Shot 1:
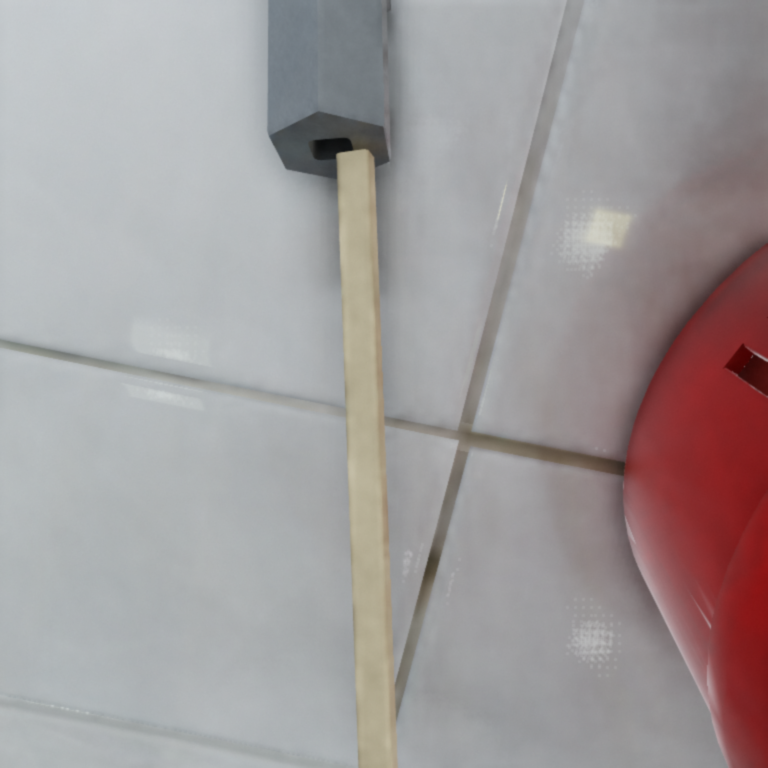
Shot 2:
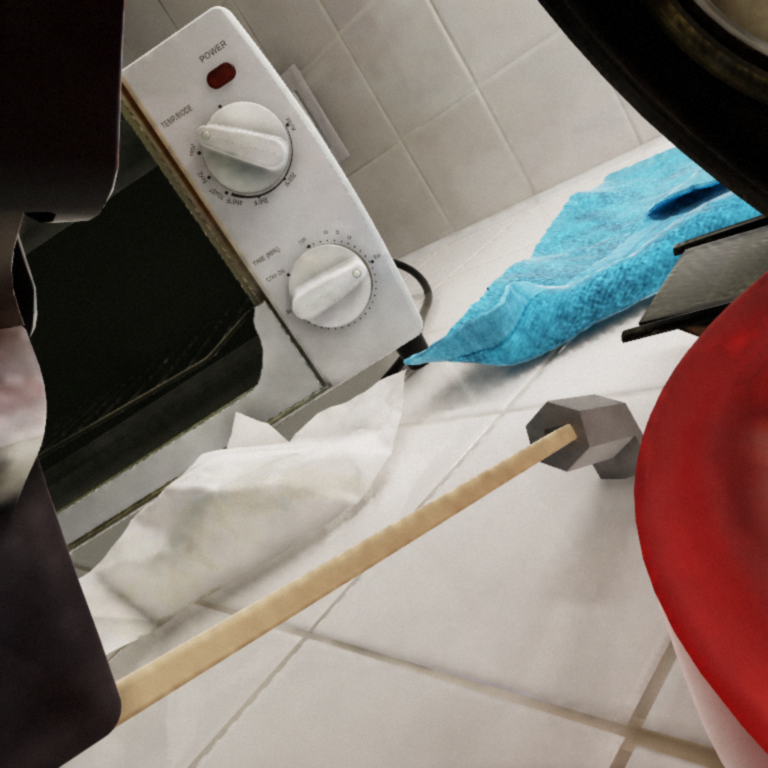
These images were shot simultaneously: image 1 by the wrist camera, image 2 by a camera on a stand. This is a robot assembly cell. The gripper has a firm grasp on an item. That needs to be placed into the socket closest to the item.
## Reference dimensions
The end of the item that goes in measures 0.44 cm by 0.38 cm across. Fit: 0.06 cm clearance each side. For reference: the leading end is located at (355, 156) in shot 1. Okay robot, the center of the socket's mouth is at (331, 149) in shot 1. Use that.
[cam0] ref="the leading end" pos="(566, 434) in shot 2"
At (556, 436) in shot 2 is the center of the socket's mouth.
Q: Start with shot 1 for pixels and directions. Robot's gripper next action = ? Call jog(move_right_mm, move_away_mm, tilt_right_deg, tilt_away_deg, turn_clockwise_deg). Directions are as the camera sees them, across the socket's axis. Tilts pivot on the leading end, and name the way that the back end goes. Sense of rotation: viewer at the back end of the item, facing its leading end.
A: jog(-3.1, 0.4, -1, -9, 9)
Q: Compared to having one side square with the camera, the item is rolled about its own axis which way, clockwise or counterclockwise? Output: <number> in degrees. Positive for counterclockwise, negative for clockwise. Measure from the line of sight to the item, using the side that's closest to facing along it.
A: 17
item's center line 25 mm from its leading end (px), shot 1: (362, 347)
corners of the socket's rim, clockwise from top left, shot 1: (306, 140), (349, 137), (355, 157), (314, 160)
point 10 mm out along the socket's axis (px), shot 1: (332, 221)
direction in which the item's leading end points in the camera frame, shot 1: [-0.04, -1.00, 0.00]
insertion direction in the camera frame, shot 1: [-0.02, -0.99, 0.15]
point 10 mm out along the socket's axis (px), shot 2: (535, 441)
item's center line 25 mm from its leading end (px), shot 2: (514, 465)
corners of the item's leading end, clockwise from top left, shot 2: (554, 430), (569, 423), (577, 438), (562, 445)
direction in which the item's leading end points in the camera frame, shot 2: [0.61, -0.19, 0.77]
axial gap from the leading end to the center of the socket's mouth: 0.12 cm
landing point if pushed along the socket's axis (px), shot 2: (568, 433)
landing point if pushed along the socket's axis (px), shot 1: (355, 147)
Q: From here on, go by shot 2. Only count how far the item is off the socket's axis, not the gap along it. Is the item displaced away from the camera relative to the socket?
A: No
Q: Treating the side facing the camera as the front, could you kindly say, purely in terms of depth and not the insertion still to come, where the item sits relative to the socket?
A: In front of it
